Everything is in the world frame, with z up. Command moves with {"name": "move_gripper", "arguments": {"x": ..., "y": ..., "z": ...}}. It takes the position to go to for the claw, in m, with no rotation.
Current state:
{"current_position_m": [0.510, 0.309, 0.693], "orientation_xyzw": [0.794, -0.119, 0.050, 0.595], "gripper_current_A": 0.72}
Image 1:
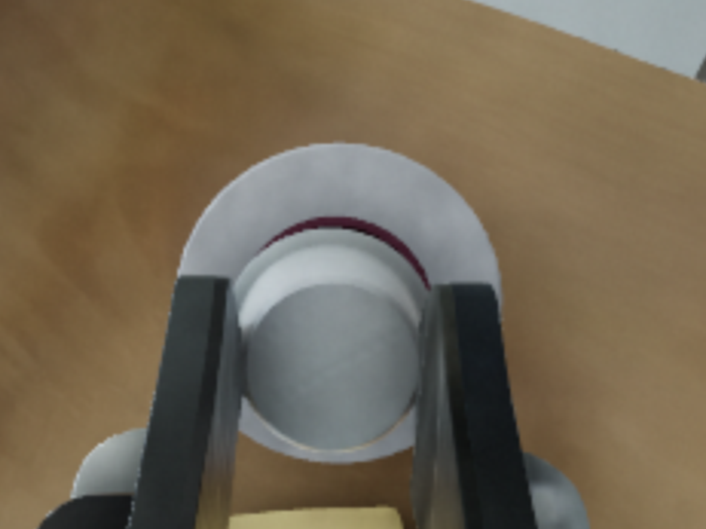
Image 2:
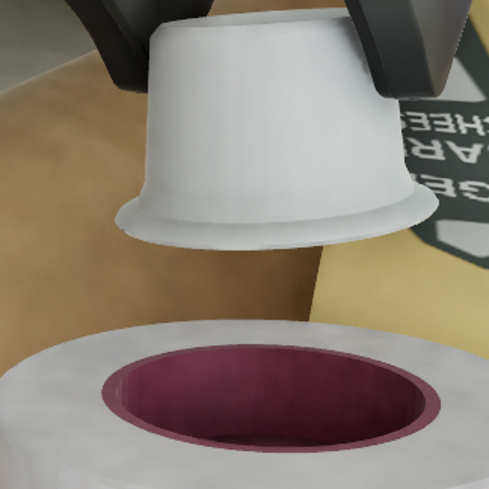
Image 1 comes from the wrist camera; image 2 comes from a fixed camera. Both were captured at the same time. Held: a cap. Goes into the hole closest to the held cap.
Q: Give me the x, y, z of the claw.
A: [0.510, 0.309, 0.693]
